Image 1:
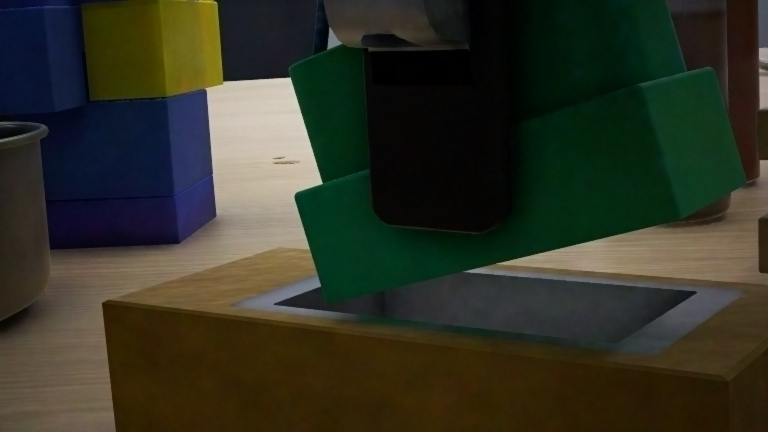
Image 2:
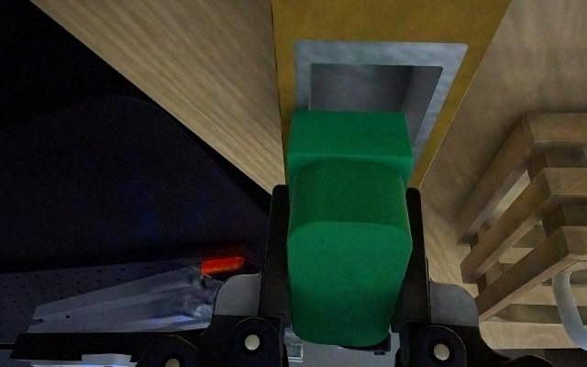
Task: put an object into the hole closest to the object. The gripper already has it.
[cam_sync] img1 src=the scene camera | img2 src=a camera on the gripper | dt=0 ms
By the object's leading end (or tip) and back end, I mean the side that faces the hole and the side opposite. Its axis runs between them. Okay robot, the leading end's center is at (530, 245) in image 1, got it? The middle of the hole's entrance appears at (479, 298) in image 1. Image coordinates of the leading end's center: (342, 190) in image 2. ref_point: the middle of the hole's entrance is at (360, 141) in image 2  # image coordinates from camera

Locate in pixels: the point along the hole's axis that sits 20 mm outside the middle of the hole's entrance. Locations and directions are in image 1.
(473, 182)

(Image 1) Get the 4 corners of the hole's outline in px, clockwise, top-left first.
(271, 304), (379, 265), (699, 291), (617, 344)

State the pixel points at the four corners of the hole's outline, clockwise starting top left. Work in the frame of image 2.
(309, 62), (444, 66), (394, 192), (307, 188)

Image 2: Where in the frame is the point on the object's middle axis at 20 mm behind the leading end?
(342, 239)

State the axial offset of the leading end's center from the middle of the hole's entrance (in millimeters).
10.9 mm

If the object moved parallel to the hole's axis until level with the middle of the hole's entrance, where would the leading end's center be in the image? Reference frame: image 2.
(342, 162)

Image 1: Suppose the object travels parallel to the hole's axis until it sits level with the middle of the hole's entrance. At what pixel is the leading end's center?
(533, 311)

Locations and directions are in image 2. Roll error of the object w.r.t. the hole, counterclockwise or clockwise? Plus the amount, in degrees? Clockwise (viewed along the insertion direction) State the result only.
Counterclockwise, 1 degree

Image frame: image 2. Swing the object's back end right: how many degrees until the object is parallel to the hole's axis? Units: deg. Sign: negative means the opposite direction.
-1

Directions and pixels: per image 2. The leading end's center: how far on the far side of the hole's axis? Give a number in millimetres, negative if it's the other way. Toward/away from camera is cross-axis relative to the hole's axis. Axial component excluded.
12.2

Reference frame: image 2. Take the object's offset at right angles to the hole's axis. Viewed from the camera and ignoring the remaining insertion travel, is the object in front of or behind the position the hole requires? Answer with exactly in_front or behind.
behind

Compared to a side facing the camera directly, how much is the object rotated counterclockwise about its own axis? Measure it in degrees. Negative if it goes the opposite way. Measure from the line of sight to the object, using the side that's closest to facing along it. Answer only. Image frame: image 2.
-3

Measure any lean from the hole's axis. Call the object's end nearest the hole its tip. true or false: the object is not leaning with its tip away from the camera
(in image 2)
false

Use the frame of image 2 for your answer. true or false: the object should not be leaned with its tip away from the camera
true

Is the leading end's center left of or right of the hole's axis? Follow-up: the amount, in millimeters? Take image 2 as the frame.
Left, 6.0 mm

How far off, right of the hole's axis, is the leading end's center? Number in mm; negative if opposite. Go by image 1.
8.8
